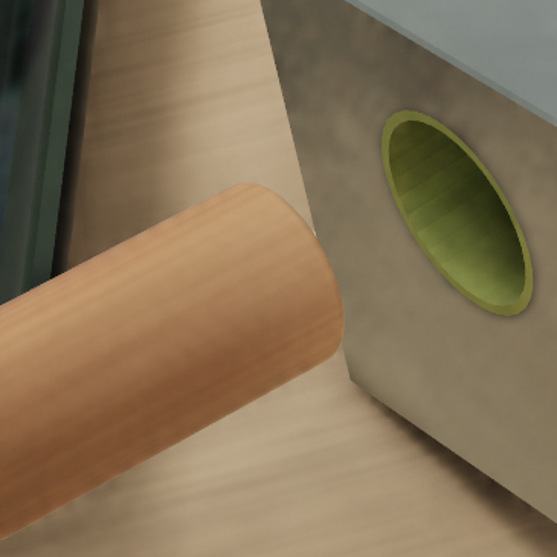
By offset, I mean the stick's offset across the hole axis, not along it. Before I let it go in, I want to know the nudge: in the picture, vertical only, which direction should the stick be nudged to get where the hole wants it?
Down
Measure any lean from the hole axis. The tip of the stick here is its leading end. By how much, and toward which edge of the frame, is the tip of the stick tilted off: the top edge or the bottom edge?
4° toward the bottom edge
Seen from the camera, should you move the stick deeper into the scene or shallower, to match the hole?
Shallower
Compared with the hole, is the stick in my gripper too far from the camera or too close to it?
It's too far from the camera.
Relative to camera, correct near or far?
Near
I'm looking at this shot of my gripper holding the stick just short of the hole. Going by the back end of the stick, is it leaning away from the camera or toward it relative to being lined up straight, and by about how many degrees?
Toward the camera, 3°
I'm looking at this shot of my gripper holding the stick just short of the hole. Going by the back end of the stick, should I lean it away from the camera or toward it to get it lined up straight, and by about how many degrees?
Away from the camera, 3°
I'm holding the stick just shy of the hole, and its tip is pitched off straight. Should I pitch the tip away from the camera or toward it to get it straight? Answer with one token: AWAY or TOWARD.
TOWARD
